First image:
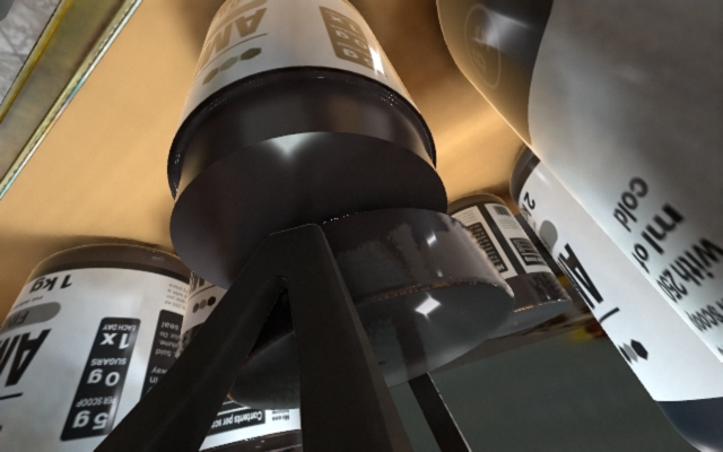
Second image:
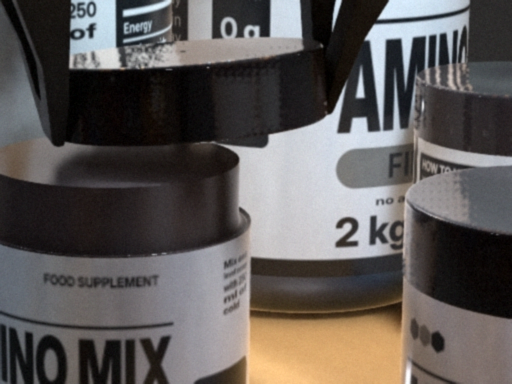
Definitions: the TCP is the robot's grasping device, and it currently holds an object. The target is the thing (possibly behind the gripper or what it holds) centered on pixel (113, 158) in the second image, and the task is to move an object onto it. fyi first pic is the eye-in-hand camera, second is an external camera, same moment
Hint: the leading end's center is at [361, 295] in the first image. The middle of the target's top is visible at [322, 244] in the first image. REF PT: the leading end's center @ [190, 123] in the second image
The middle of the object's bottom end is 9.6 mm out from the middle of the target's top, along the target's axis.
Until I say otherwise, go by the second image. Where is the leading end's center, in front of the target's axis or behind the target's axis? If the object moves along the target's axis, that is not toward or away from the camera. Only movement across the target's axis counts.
behind
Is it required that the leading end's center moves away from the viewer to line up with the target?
no
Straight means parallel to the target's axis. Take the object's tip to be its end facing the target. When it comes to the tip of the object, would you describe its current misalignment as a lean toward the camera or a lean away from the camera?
Toward
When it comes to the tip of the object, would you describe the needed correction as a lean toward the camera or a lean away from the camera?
Away
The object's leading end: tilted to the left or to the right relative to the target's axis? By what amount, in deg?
right, 4.6°
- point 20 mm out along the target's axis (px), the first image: [331, 302]
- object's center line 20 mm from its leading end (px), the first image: [377, 348]
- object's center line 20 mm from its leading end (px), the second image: [185, 64]
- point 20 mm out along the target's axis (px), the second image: [113, 98]
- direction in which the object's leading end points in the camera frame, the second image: [0.07, 0.98, 0.18]
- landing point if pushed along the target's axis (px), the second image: [189, 151]
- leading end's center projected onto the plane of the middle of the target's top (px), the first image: [356, 273]
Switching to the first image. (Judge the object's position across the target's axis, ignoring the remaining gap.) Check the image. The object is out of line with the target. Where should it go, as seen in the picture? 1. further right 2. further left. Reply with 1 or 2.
2
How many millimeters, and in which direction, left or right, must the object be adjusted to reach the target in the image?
10.0 mm, left
